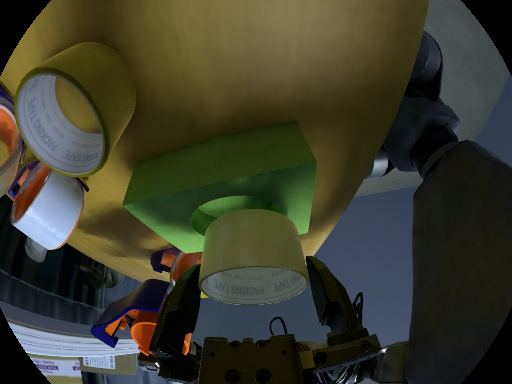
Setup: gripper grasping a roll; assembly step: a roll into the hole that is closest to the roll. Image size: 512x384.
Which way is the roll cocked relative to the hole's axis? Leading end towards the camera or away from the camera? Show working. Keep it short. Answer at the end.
If it were straight, the roll would be seen about 68° from end-on
It's seen about 55° from end-on
Its tail end leans 68 - 55 = 13° towards the camera, so its leading end points away from the camera
Answer: away

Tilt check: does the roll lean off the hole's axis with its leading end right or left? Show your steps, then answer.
Leading end at (252, 241)
30 mm back along its center line: (253, 272)
If it were straight, that would be at (256, 275)
The difference has a component of 2.9 px left
At about 1.28 px/mm, that's 2.9 / 1.28 = 2.3 mm
Its tail end leans asin(2.3 / 30) = 4° that way, so its leading end points right
Answer: right

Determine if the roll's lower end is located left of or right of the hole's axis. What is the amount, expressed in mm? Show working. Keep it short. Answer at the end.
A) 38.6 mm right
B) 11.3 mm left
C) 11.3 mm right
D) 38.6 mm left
Leading end at (252, 241), hole at (237, 223)
Gap along the axis ≈ 17.5 mm
Pushed straight in, it lands at (249, 223)
Its miss has a component of 12.7 px right
Scale that way ≈ 1.12 px/mm
Offset = 12.7 / 1.12 = 11.3 mm
Answer: C

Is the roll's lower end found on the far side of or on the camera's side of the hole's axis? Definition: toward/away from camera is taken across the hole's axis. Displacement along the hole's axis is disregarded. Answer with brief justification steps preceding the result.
Leading end at (252, 241), hole at (237, 223)
Gap along the axis ≈ 17.5 mm
Pushed straight in, it lands at (249, 223)
Its miss has a component of 1.7 px away from the camera
Scale that way ≈ 0.52 px/mm
Offset = 1.7 / 0.52 = 3.3 mm
Answer: far side
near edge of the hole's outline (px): (232, 196)
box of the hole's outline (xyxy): [190, 196, 282, 240]
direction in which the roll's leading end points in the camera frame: [-0.05, -0.64, 0.76]
